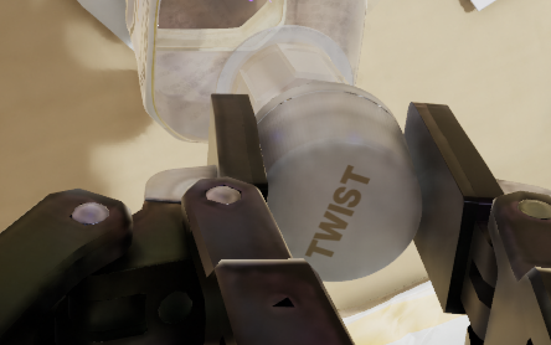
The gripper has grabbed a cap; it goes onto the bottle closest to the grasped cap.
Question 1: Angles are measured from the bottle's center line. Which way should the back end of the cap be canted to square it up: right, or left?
It should be canted right.

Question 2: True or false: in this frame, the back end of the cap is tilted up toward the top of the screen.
False

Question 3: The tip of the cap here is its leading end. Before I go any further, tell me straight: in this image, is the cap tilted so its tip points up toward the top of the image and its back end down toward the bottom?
Yes

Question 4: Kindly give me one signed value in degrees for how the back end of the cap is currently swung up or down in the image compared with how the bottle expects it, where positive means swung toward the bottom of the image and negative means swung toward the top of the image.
+2.2°
